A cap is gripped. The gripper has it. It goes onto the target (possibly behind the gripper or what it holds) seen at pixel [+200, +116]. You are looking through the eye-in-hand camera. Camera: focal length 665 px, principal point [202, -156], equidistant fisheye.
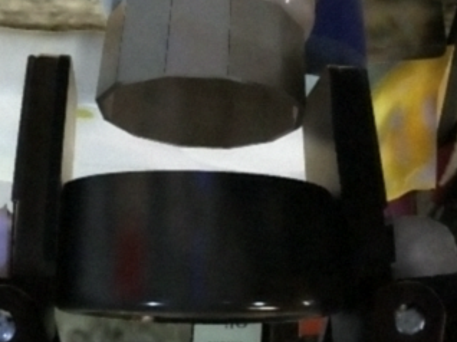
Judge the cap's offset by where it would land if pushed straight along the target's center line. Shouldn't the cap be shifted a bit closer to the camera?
No
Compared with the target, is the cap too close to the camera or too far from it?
Too close
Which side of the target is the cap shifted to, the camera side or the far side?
The camera side, 6.9 mm.
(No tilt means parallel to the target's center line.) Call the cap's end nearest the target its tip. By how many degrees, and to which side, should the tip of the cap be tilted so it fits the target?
5° to the right
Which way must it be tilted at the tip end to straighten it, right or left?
right
